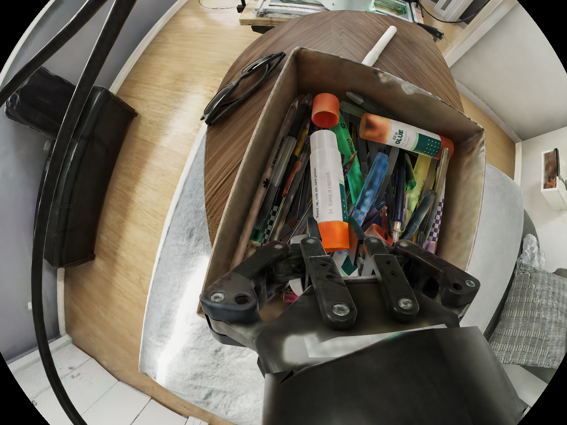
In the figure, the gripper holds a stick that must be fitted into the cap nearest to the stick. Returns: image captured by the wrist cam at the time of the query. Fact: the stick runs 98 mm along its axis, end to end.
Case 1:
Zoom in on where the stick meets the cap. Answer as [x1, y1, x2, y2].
[230, 80, 390, 240]
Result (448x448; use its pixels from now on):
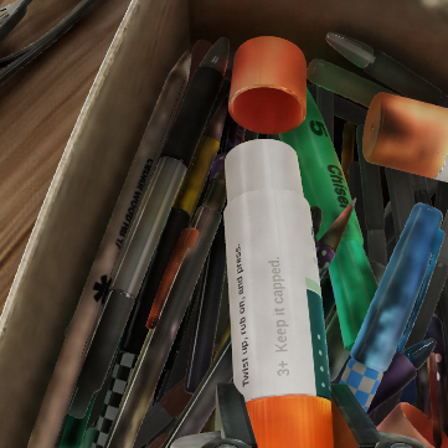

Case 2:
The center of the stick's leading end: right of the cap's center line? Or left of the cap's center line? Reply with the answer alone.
left

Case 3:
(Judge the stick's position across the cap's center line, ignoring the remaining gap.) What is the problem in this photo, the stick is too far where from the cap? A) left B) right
A

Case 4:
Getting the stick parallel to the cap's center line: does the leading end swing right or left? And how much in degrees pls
right, 9 deg

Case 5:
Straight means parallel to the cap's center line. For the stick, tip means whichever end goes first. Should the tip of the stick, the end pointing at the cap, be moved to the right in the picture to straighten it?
Yes

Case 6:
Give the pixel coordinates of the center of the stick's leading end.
[261, 161]

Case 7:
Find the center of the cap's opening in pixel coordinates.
[267, 110]

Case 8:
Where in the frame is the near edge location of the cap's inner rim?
[268, 87]

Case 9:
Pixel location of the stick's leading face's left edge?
[224, 162]

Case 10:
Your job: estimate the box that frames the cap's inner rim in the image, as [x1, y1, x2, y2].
[231, 86, 302, 132]

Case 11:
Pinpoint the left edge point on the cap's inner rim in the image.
[231, 107]

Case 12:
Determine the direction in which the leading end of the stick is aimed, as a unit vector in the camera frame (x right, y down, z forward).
[-0.01, -0.96, 0.29]

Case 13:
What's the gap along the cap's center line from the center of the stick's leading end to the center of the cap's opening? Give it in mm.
21.6 mm

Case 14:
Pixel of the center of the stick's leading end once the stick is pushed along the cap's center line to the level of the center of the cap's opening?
[264, 110]
